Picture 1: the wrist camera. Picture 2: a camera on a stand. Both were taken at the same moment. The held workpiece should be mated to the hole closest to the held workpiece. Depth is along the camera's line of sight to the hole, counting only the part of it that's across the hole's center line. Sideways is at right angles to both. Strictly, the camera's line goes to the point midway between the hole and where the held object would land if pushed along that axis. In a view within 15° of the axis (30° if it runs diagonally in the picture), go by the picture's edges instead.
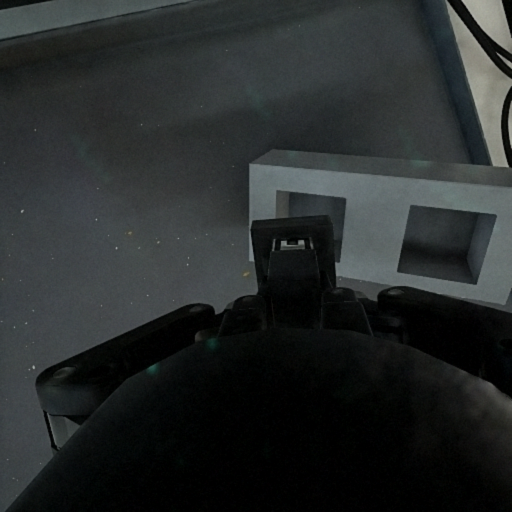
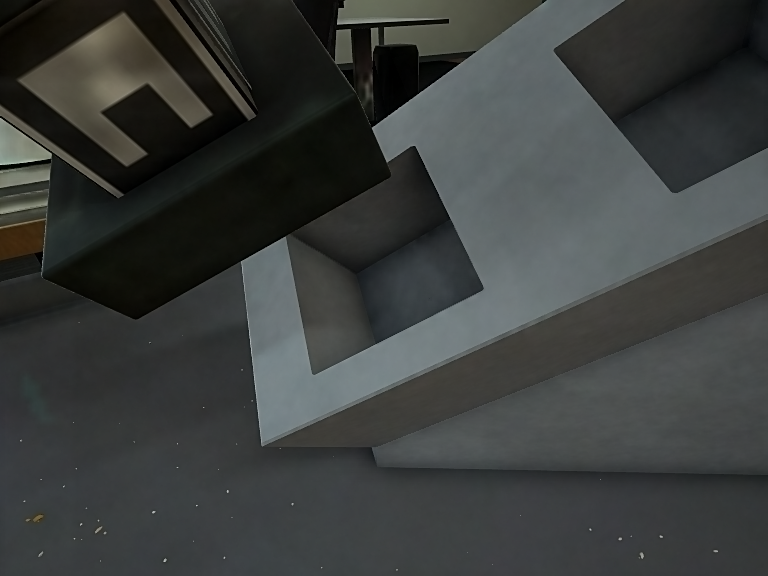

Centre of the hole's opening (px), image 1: [308, 227]
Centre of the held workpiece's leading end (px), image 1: [294, 252]
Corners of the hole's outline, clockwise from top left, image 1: [276, 189], [348, 197], [339, 263], [273, 252]
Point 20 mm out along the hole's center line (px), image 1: [301, 238]
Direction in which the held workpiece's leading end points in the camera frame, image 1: [0.09, -0.43, 0.90]
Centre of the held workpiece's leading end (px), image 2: [234, 162]
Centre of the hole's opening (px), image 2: [366, 255]
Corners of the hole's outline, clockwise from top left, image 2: [284, 232], [417, 141], [483, 290], [311, 376]
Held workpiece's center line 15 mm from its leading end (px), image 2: [166, 86]
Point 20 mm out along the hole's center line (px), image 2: [312, 218]
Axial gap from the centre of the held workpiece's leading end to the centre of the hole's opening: 40 mm
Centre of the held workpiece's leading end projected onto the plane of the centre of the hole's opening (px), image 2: [366, 253]
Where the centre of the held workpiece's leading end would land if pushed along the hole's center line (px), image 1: [309, 226]
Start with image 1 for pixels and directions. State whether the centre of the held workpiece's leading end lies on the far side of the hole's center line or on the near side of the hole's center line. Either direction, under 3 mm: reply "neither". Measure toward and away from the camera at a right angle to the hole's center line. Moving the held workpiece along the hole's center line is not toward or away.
neither
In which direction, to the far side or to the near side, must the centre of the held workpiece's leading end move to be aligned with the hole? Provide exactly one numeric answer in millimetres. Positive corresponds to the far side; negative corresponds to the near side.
0
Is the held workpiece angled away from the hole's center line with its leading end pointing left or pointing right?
Left
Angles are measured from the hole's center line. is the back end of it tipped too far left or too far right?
right
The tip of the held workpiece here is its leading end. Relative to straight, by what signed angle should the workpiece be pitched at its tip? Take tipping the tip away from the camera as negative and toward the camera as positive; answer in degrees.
+7°
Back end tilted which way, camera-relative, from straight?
Toward the camera.
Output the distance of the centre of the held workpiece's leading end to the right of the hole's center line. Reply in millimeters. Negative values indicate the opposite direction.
0
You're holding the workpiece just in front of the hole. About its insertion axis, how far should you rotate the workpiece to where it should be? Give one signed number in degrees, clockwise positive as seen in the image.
+8°
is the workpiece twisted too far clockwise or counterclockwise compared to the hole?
counterclockwise
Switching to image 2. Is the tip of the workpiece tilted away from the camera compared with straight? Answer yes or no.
yes
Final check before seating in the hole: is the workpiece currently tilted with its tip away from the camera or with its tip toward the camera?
It is tilted with its tip 6° away from the camera.
